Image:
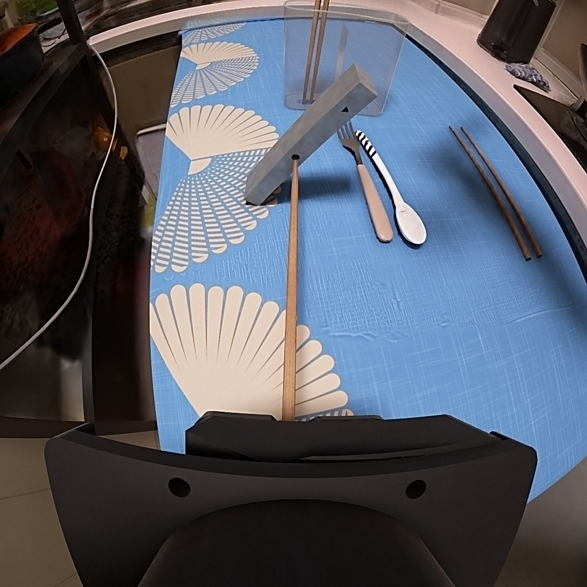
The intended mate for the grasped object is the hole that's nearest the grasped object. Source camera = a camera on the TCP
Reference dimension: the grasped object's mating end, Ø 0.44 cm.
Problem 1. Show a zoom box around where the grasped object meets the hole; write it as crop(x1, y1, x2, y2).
crop(230, 130, 330, 230)
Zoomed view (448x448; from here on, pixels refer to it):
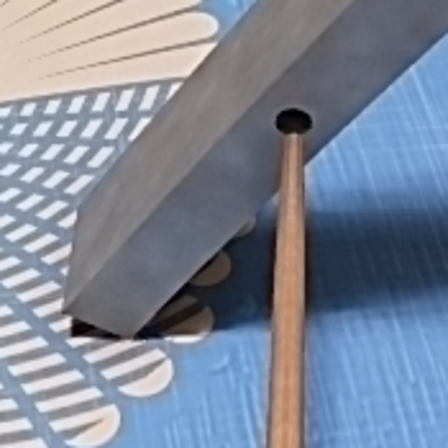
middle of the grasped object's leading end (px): [293, 137]
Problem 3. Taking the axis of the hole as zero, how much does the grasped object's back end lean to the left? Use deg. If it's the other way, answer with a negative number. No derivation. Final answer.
0.0
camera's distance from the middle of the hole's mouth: 24.9 cm
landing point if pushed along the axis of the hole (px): [293, 137]
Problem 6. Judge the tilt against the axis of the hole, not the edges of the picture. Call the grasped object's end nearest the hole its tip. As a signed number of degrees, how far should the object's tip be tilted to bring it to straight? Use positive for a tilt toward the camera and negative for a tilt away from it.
+4.6°
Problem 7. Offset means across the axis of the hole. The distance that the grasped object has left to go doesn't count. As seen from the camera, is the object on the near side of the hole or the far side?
far
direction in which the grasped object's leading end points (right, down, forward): [0.02, -0.89, 0.45]
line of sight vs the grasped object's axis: 38.1°
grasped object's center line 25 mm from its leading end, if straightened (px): [290, 235]
